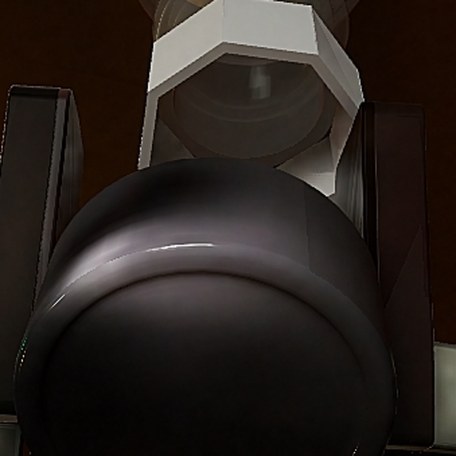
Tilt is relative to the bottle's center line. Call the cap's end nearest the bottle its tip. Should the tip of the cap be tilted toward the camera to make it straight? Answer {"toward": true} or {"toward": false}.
{"toward": true}
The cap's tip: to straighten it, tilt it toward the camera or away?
Toward, by 6.1°.
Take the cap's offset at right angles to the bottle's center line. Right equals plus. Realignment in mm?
4.7 mm
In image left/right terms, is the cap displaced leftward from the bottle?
Yes
